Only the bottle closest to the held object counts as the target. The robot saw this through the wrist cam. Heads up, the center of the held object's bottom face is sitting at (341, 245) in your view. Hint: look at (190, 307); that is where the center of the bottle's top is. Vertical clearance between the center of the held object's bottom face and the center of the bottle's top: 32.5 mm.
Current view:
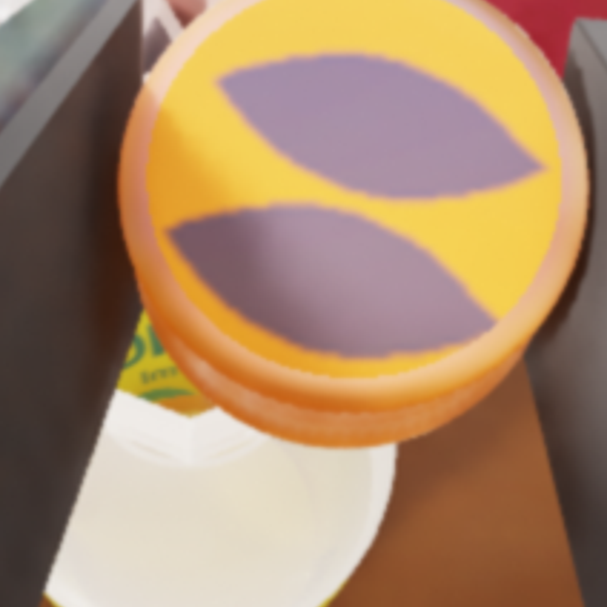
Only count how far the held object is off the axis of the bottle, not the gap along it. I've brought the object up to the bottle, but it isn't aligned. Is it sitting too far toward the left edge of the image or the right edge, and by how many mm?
The right edge, 13.4 mm
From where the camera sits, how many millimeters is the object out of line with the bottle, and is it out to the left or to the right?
13.4 mm, to the right
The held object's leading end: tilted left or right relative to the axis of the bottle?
right
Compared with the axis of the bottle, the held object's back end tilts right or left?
left
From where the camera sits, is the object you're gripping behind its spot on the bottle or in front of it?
In front
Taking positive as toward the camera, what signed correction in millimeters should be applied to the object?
-4.1 mm
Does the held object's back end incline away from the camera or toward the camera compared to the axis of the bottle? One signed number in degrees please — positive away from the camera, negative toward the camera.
-9.8
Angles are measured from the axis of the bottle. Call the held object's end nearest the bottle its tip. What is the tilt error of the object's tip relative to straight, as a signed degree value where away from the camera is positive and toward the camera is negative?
+9.8°
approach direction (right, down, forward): [-0.06, 0.33, 0.94]
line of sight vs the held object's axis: 13.9°
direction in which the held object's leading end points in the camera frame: [0.03, 0.17, 0.98]
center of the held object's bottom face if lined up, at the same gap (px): (188, 178)
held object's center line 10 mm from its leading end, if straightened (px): (358, 192)
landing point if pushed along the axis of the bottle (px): (305, 358)
